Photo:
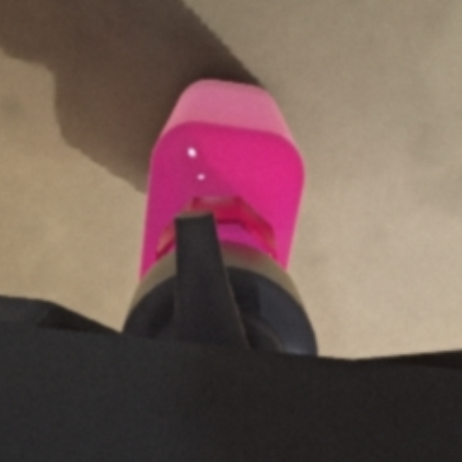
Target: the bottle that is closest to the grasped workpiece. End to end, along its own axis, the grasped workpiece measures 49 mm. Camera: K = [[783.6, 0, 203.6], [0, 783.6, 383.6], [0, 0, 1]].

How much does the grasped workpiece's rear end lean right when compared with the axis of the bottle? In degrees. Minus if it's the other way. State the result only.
+1
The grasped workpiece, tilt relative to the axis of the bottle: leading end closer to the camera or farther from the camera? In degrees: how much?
Farther, 6 degrees
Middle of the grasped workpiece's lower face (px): (216, 327)
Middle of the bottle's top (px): (217, 277)
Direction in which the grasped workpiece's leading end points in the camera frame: [0.00, -0.38, 0.93]
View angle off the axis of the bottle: 20 degrees
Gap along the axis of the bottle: 28.5 mm
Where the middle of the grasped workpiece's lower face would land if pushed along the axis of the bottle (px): (218, 277)
